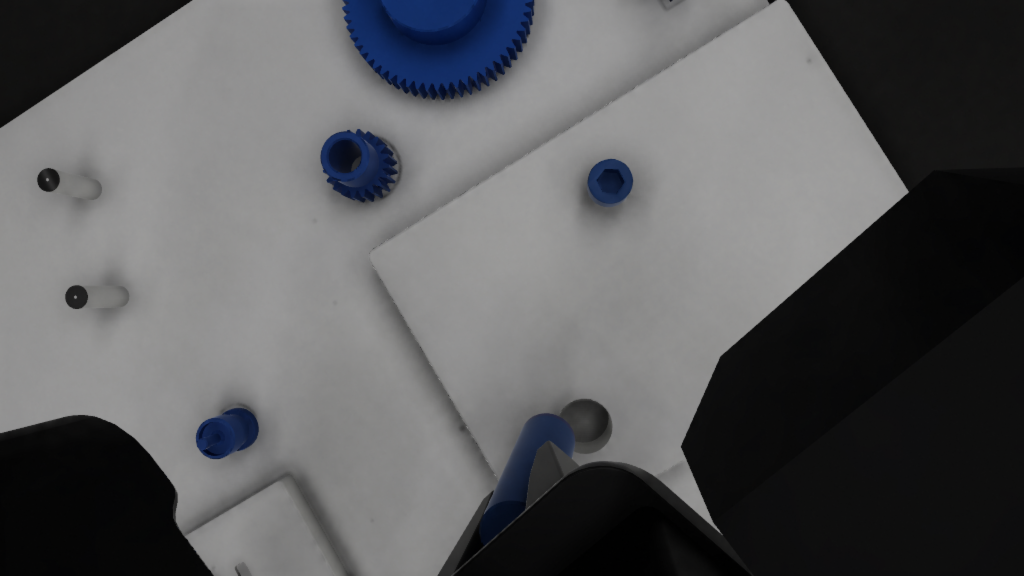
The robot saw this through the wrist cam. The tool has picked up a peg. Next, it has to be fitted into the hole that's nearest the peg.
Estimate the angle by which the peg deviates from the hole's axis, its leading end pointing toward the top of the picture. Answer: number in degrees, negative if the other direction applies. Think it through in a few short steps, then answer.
Leading end at [548, 438]
30 mm back along its center line: [530, 489]
If it were straight, that would be at [545, 468]
The difference has a component of 22.5 px toward the bottom of the picture
At about 4.13 px/mm, that's 22.5 / 4.13 = 5.4 mm
Its back end leans asin(5.4 / 30) = 10° that way, so its leading end points toward the top of the picture
Answer: 10
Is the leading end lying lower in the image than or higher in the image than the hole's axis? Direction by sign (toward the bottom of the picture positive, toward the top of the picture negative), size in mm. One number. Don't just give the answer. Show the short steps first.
Leading end at [548, 438], hole at [584, 426]
Gap along the axis ≈ 11.1 mm
Pushed straight in, it lands at [548, 429]
Its miss has a component of 4.2 px toward the bottom of the picture
Scale that way ≈ 3.24 px/mm
Offset = 4.2 / 3.24 = 1.3 mm
Answer: 1.3
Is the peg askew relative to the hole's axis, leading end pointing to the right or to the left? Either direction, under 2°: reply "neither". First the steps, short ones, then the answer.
Leading end at [548, 438]
30 mm back along its center line: [530, 489]
If it were straight, that would be at [545, 468]
The difference has a component of 14.9 px to the left
At about 4.12 px/mm, that's 14.9 / 4.12 = 3.6 mm
Its back end leans asin(3.6 / 30) = 7° that way, so its leading end points to the right
Answer: right
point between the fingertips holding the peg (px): [530, 485]
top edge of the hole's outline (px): [584, 398]
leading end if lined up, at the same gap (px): [585, 434]
